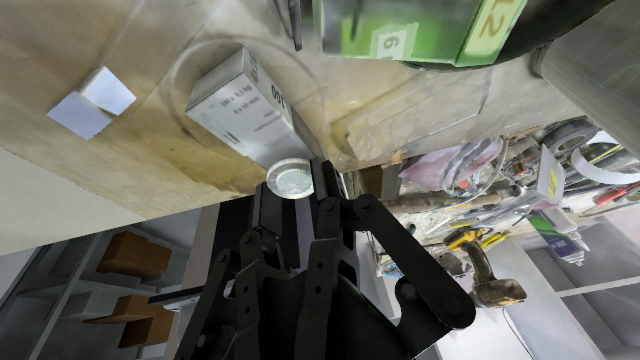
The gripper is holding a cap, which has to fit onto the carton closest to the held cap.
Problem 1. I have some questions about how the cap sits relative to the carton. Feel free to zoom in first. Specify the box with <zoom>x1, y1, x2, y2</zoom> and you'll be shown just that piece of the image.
<zoom>200, 80, 350, 230</zoom>
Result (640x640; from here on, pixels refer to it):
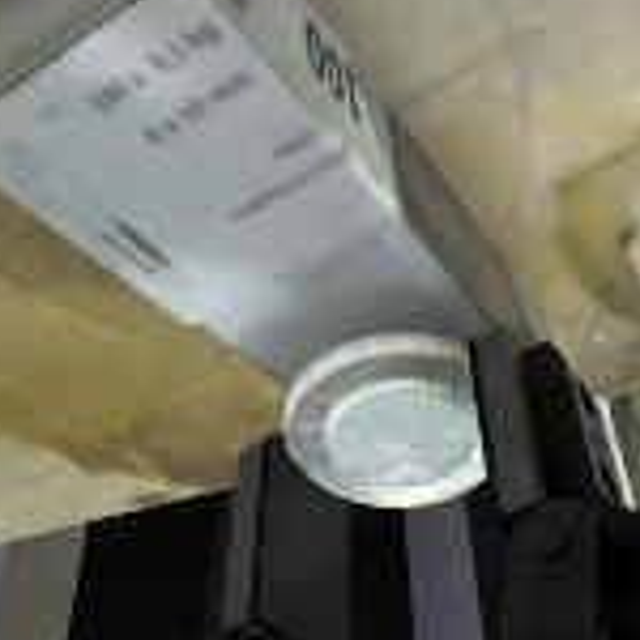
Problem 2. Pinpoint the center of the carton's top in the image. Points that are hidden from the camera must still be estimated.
(401,369)
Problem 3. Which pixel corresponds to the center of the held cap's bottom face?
(401,416)
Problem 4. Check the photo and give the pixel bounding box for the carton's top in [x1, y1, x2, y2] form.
[187, 199, 575, 488]
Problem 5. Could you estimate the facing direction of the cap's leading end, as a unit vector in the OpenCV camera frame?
[-0.12, -0.73, 0.67]
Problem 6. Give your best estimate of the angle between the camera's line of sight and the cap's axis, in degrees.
46.2
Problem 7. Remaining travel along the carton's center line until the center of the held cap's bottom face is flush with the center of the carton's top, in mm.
7.2 mm
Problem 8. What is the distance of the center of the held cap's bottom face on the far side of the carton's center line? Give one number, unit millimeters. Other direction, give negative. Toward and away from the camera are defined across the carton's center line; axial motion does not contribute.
3.9
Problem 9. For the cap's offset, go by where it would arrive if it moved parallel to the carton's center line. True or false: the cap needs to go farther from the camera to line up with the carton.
False
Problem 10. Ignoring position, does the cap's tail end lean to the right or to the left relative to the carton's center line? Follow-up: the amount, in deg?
1.6° left
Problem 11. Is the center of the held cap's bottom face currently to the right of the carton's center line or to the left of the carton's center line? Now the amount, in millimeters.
0.7 mm left
